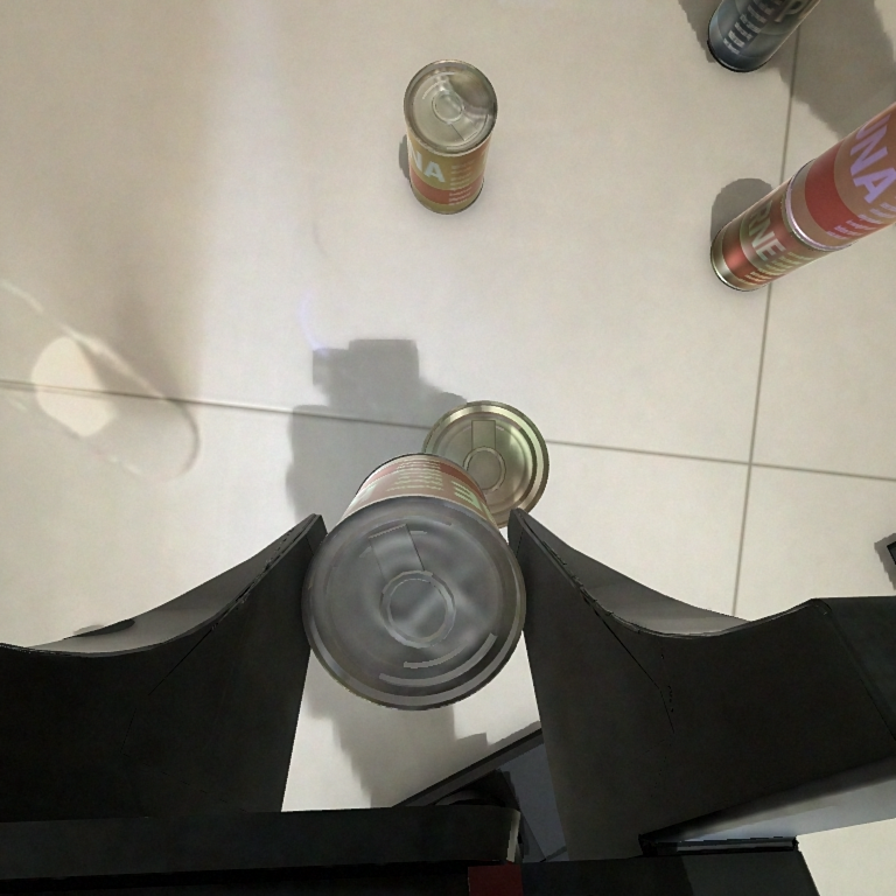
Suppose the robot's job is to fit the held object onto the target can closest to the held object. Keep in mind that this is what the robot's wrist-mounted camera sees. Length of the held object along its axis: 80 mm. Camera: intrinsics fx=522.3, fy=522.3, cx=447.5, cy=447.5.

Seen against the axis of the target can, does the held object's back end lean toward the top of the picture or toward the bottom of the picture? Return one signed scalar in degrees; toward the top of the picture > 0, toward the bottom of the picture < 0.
-6
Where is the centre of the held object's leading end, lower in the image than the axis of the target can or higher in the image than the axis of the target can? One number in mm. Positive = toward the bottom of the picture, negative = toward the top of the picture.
20.9
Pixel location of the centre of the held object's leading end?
[420, 520]
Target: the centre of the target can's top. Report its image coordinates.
[484, 465]
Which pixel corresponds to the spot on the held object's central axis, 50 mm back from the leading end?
[416, 563]
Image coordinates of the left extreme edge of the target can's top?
[419, 465]
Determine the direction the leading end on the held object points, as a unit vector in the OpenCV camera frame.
[-0.03, -0.12, 0.99]
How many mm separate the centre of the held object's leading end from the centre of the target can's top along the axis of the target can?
Unclear when looking along the axis: roughly 3 to 25 mm. A look from the side would help.
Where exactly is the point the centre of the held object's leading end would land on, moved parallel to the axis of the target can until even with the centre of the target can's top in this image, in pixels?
[420, 516]
